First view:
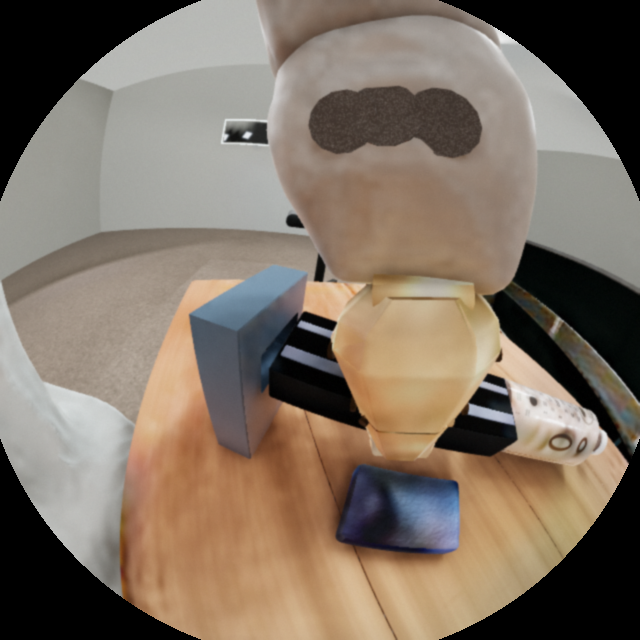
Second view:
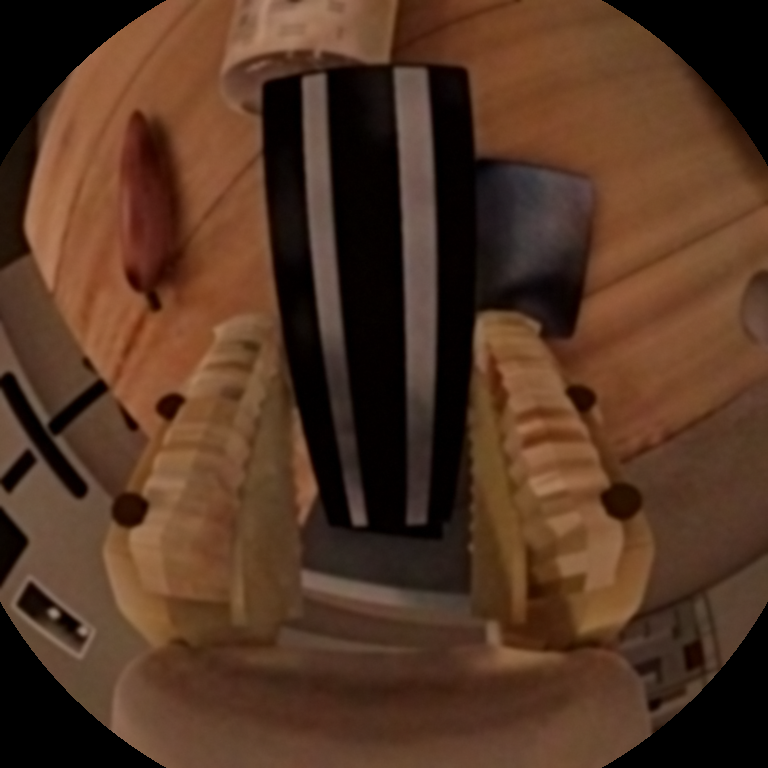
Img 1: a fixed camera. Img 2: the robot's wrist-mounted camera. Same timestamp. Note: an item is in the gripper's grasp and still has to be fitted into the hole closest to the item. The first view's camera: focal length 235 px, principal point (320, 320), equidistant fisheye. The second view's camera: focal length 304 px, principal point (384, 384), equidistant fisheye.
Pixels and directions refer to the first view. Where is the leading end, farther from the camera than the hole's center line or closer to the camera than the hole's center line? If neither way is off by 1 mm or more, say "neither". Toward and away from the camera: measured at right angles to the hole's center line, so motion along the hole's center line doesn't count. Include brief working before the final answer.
The first view: leading end at (286, 351), hole at (281, 349)
The second view: leading end at (389, 503), hole at (389, 507)
Let g be the gap along the axis, d the offset away from the first view's camera, and s the offset downward in the first view
s ≈ 0.0 mm
In the first view it looks 3.5 mm out along the axis: 0.96 g + 0.28 d = 3.5
In the second view it looks 0.0 mm across the axis (right is positive): -0.62 d + 0.79 s = 0.0
Solving: g = 3.6 mm, d = 0.0 mm
=> neither
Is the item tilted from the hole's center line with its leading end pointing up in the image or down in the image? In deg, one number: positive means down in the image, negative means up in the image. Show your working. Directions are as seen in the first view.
Leading end at (286, 351)
50 mm back along its center line: (360, 377)
If it were straight, that would be at (362, 374)
The difference has a component of 3.6 px down in the image
At about 1.61 px/mm, that's 3.6 / 1.61 = 2.2 mm
Its tail end leans asin(2.2 / 50) = 3° that way, so its leading end points up in the image
=> -3
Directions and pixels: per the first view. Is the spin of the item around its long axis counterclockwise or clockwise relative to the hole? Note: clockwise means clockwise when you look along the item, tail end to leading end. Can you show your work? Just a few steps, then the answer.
Across its leading end, its midline runs from (267, 383) to (301, 325)
Matched to the hole, that would run from (268, 378) to (300, 330)
So it's rolled about 11° counterclockwise
=> counterclockwise
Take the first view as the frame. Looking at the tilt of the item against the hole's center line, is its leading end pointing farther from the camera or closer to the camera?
closer
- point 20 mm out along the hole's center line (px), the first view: (310, 358)
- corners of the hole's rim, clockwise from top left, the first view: (298, 310), (294, 346), (261, 394), (261, 354)
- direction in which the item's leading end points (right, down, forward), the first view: [-0.94, -0.32, 0.12]
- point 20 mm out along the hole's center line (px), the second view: (387, 481)
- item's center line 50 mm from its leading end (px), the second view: (384, 417)
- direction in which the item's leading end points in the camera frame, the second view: [0.05, 0.88, 0.47]
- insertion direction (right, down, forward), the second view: [0.04, 0.84, 0.53]
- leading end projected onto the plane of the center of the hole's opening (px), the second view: (389, 507)
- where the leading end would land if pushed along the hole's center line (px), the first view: (280, 349)
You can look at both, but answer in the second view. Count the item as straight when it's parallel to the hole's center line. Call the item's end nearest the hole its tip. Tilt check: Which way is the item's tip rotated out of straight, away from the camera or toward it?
The tip is rotated 4° toward the camera.
